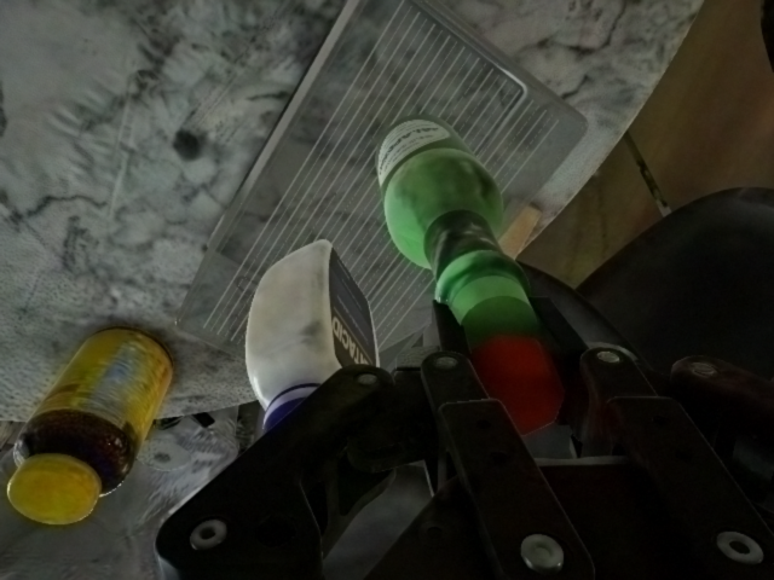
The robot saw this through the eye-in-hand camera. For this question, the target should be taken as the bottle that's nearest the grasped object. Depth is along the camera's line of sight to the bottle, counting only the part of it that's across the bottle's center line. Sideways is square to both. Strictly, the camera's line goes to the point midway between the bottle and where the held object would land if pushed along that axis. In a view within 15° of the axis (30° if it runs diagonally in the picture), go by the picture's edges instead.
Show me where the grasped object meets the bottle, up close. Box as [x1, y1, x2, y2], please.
[390, 240, 570, 420]
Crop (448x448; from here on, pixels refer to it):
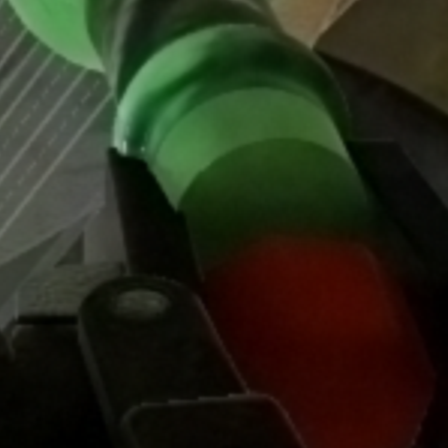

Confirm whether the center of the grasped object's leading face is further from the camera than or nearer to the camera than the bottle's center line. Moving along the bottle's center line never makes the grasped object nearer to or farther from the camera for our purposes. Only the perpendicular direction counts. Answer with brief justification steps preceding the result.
Leading end at (291, 320), bottle at (270, 224)
Gap along the axis ≈ 8.1 mm
Pushed straight on, it lands at (272, 276)
Its miss has a component of 48.8 px further from the camera
Scale that way ≈ 7.23 px/mm
Offset = 48.8 / 7.23 = 6.7 mm
So: further

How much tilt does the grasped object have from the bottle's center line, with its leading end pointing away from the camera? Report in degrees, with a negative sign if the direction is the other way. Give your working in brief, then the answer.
If it were straight, the grasped object would be seen about 41° from end-on
It's seen about 46° from end-on
Its rear end leans 46 - 41 = 5° further from the camera, so its leading end points nearer to the camera
So: -5

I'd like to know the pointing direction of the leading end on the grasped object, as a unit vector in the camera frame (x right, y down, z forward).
[-0.02, -0.59, 0.81]

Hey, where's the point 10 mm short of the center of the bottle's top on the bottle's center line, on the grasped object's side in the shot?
(294, 277)
